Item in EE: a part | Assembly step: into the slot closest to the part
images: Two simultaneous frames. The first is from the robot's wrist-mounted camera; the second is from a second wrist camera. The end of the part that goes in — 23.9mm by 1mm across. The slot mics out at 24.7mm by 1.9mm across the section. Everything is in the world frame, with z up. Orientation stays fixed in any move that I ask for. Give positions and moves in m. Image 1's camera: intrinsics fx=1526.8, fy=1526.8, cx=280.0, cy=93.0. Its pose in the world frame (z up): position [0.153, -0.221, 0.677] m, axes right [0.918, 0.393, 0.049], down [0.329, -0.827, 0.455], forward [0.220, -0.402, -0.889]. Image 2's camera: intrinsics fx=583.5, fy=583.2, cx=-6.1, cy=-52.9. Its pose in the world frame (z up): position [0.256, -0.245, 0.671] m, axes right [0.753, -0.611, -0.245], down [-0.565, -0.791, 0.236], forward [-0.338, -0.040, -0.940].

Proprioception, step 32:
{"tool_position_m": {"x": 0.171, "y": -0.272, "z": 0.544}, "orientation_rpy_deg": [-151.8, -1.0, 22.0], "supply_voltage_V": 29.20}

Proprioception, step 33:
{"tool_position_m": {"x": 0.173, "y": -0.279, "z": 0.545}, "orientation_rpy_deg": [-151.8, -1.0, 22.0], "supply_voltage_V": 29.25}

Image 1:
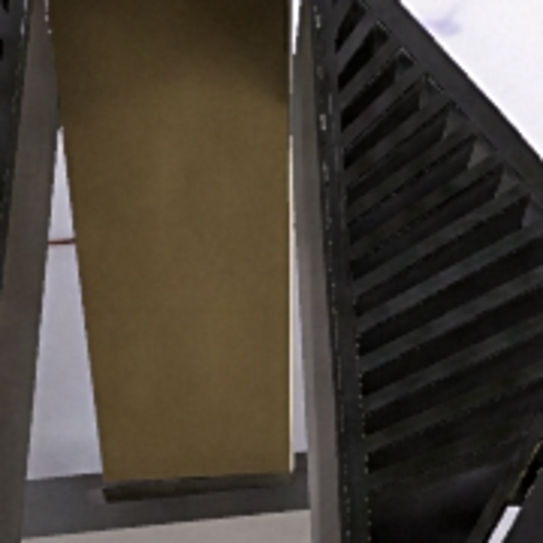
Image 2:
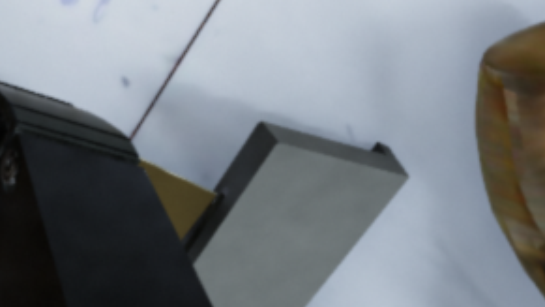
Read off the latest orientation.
[-151.8, -1.0, 22.0]
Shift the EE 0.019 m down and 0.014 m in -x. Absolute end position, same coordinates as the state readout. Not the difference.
{"x": 0.159, "y": -0.279, "z": 0.526}
